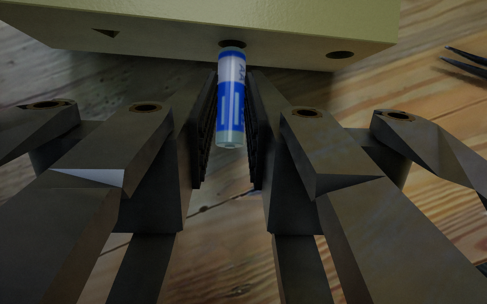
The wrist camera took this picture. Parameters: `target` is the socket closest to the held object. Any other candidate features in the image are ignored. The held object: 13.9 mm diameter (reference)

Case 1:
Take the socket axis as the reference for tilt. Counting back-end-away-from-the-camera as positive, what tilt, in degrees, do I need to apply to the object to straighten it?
13 degrees
